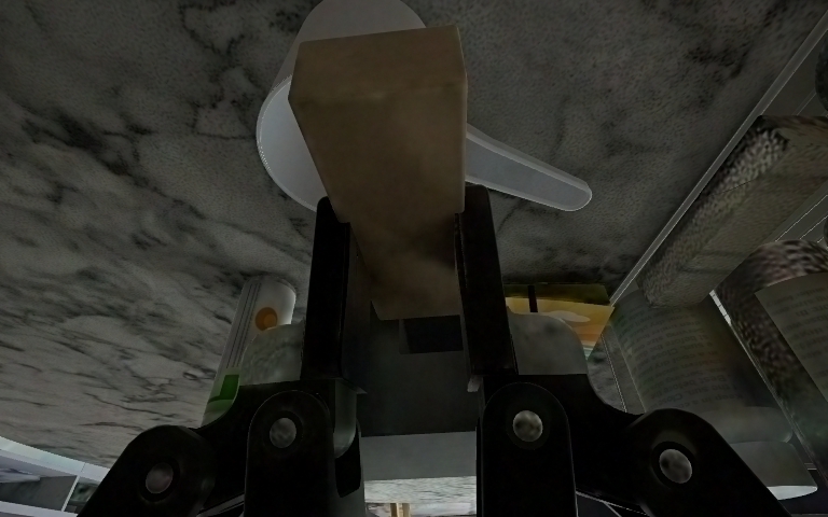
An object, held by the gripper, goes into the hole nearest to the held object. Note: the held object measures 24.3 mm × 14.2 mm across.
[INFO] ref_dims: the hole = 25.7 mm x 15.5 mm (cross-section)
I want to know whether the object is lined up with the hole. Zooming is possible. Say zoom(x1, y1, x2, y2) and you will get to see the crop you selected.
zoom(160, 0, 670, 510)
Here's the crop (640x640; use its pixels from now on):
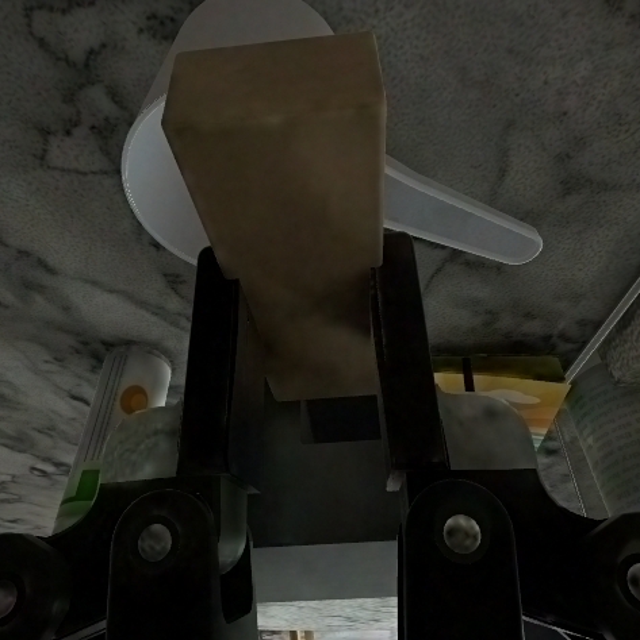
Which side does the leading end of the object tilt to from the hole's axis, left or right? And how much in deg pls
0 degrees
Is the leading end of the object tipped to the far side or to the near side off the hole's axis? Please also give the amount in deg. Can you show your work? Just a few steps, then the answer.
If it were straight, the object would be seen about 34° from end-on
It's seen about 27° from end-on
Its tail end leans 34 - 27 = 7° to the near side, so its leading end points to the far side
Answer: Far side, 7 degrees
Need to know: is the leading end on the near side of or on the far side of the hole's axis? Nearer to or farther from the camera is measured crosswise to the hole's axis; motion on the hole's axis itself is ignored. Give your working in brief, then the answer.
Leading end at (325, 371), hole at (353, 411)
Gap along the axis ≈ 7.0 mm
Pushed straight in, it lands at (328, 387)
Its miss has a component of 27.4 px to the far side
Scale that way ≈ 3.54 px/mm
Offset = 27.4 / 3.54 = 7.7 mm
Answer: Far side
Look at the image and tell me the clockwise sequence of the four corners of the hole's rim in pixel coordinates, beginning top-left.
(300, 387), (403, 380), (411, 437), (300, 444)
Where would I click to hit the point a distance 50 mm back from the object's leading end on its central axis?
(299, 227)
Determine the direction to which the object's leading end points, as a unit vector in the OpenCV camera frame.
[0.09, 0.53, 0.84]
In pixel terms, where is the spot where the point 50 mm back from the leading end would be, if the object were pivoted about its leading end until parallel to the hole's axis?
(295, 201)
